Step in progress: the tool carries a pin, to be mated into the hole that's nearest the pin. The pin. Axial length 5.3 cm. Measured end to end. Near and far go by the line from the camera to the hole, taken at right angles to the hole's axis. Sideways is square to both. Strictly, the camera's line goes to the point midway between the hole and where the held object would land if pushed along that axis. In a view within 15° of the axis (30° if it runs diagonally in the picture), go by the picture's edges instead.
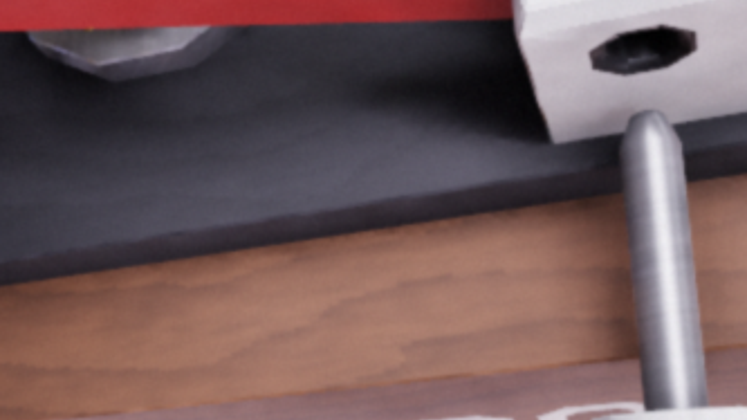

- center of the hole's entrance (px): (642, 50)
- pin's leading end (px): (646, 113)
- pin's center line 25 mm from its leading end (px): (675, 400)
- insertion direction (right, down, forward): [-0.01, -0.96, 0.28]
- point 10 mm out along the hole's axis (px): (657, 165)
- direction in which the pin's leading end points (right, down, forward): [-0.04, -0.99, 0.15]
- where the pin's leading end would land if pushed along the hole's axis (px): (644, 100)
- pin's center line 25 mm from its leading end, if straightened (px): (682, 394)

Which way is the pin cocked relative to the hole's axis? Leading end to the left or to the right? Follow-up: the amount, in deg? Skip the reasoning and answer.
right, 1.4 deg

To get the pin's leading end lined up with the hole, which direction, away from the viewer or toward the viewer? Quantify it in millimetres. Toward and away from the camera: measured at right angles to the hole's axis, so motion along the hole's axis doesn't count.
toward, 9.9 mm

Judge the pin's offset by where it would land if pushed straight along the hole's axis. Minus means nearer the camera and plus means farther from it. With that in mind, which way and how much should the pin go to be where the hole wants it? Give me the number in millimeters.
-9.9 mm

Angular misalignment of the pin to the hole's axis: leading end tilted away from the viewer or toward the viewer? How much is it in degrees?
toward, 8.1 deg

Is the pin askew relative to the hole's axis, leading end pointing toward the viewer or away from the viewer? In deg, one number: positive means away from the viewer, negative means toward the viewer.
-8.1
